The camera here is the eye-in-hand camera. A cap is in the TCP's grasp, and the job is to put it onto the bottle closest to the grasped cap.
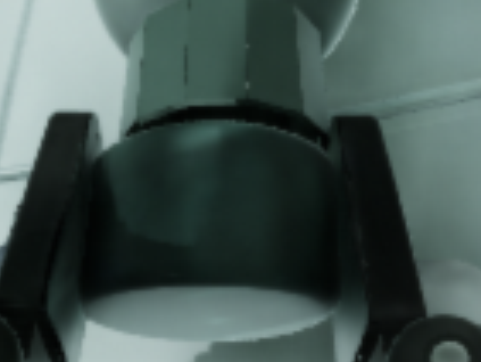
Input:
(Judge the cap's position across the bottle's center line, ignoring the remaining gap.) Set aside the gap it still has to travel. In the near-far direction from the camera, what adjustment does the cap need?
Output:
Move it nearer the camera.
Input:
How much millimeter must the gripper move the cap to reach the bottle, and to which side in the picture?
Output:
1.6 mm to the right
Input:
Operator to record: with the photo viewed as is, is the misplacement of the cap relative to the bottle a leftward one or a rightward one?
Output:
Leftward
